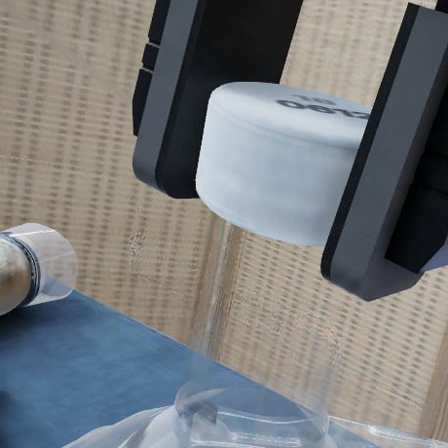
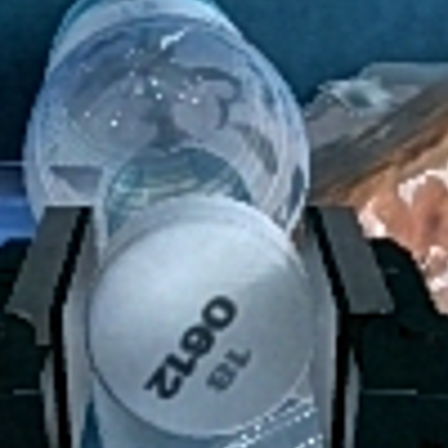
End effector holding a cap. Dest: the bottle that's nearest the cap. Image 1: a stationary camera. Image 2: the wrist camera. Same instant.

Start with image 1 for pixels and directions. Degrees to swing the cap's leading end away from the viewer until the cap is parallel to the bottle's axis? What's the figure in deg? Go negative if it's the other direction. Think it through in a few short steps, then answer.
Leading end at (292, 207)
10 mm back along its center line: (306, 146)
If it were straight, that would be at (305, 145)
The difference has a component of 1.2 px toward the viewer
At about 0.92 px/mm, that's 1.2 / 0.92 = 1.3 mm
Its rear end leans asin(1.3 / 10) = 7° that way, so its leading end points away from the viewer
Answer: -7

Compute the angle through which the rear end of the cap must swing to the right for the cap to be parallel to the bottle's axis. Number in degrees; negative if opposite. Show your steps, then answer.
Leading end at (292, 207)
10 mm back along its center line: (306, 146)
If it were straight, that would be at (305, 145)
The difference has a component of 1.4 px to the right
At about 6.6 px/mm, that's 1.4 / 6.6 = 0.2 mm
Its rear end leans asin(0.2 / 10) = 1° that way, so its leading end points to the left
Answer: -1

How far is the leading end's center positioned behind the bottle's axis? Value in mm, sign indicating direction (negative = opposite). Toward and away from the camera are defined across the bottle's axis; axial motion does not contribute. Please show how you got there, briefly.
Image 1: leading end at (292, 207), bottle at (267, 341)
Image 2: leading end at (199, 296), bottle at (185, 243)
Let g be the gap along the axis, d the offset away from image 1's camera, and s the offset to the right in image 1
s ≈ -0.3 mm
In image 1 it looks 21.0 mm out along the axis: 0.91 g + 0.41 d = 21.0
In image 2 it looks 7.9 mm out along the axis: 0.35 g + 0.87 d + 0.33 s = 7.9
Solving: g = 23.1 mm, d = -0.1 mm
Answer: -0.1

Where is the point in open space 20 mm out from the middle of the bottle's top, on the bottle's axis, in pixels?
(290, 226)

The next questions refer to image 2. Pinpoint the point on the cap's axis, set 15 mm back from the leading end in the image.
(200, 331)

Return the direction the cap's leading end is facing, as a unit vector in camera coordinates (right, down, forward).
[-0.03, -0.16, 0.99]

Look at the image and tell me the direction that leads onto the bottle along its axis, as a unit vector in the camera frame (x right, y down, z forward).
[-0.12, -0.25, 0.96]

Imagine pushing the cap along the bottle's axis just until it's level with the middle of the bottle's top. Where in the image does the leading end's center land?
(186, 241)

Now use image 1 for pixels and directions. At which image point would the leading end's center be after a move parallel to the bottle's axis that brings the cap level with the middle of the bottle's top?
(265, 341)
